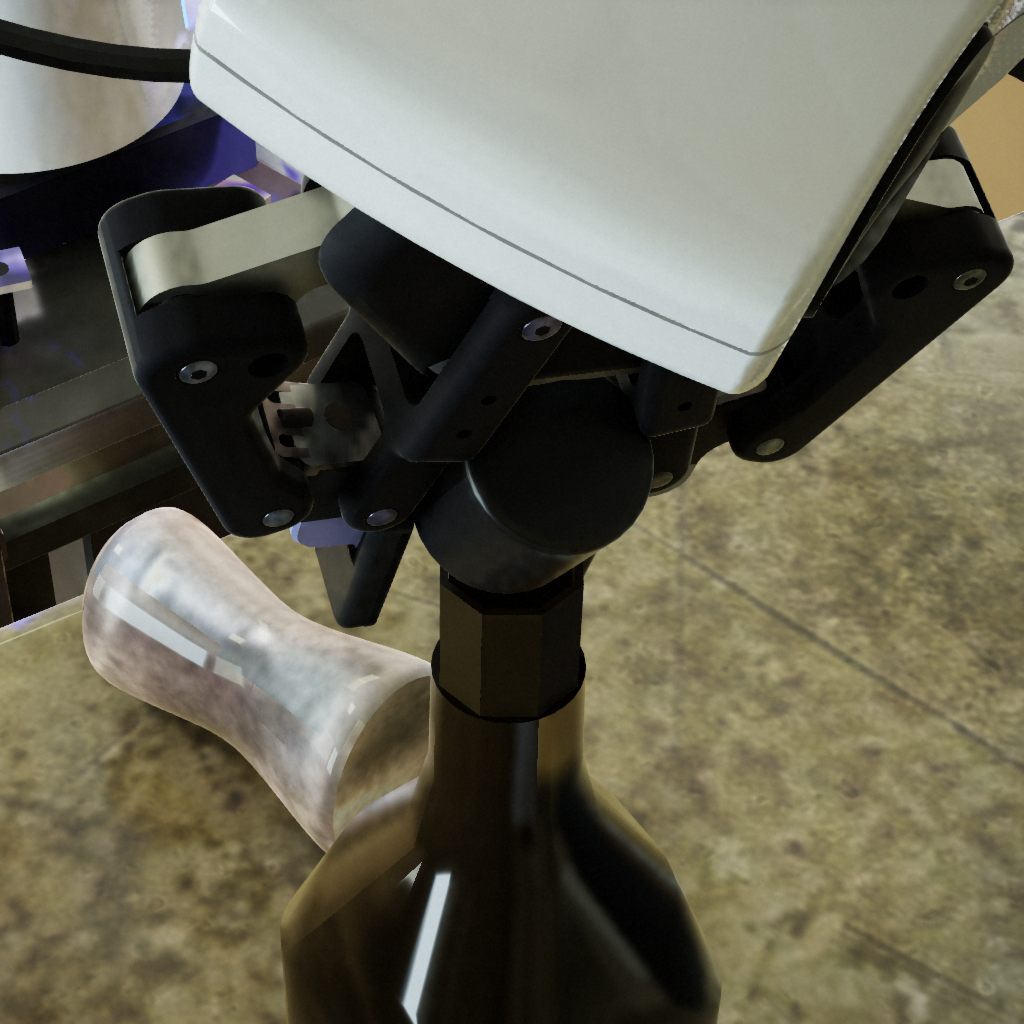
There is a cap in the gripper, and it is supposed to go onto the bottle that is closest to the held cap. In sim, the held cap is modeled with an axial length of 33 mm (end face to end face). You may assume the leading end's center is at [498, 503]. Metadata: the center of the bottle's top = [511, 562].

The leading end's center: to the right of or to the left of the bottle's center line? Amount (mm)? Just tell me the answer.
3 mm left

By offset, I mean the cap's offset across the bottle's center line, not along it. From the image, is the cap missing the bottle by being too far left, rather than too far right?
Yes

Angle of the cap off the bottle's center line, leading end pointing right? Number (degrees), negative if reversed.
-17

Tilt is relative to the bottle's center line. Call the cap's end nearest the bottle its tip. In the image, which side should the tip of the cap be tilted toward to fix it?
Right

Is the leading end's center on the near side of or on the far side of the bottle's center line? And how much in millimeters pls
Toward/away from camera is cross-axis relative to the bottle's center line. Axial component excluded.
3 mm to the far side

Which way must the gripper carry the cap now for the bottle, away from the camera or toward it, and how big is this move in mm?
Toward the camera, 3 mm.

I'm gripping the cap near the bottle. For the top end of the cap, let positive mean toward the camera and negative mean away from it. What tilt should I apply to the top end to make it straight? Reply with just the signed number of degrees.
-31

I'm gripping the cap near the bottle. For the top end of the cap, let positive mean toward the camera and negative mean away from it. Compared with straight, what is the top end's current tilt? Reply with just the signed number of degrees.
31

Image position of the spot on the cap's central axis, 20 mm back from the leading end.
[536, 474]

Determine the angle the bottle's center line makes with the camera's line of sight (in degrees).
45

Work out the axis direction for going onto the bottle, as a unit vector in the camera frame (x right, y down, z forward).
[-0.02, 0.72, 0.70]

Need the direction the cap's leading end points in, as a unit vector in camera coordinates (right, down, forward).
[-0.30, 0.23, 0.93]

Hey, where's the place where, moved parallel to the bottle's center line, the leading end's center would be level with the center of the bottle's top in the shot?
[497, 549]

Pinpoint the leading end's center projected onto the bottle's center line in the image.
[513, 516]
